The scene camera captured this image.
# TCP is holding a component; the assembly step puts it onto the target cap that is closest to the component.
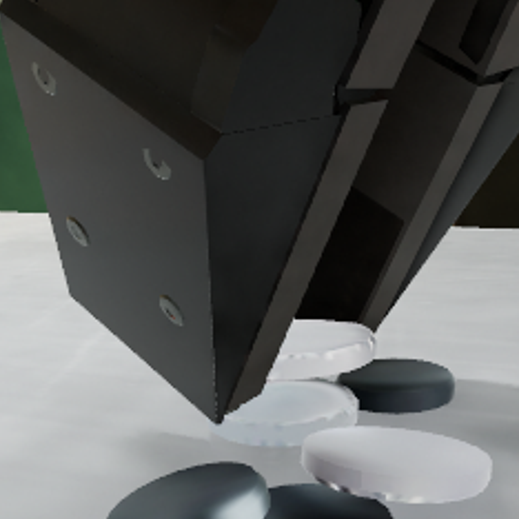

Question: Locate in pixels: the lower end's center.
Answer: (295, 357)

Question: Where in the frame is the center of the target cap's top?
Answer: (281, 397)

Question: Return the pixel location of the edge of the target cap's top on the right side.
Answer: (358, 395)

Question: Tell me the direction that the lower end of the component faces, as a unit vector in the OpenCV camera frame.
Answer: [0.09, 0.96, 0.27]

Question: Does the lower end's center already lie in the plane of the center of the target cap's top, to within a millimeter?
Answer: No

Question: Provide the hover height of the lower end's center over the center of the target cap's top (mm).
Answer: 6.1 mm

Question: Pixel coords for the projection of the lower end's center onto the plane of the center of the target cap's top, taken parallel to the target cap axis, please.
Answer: (297, 404)

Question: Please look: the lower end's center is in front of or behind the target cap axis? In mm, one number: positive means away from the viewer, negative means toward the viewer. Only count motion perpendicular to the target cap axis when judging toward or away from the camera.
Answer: -3.0

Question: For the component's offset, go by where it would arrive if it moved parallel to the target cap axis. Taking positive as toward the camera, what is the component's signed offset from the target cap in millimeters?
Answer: +3.0 mm

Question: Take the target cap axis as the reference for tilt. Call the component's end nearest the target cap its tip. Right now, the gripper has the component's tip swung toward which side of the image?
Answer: Right

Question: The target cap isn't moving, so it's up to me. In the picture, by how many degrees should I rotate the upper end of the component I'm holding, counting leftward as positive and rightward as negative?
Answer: -2°

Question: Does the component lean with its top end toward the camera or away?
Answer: away
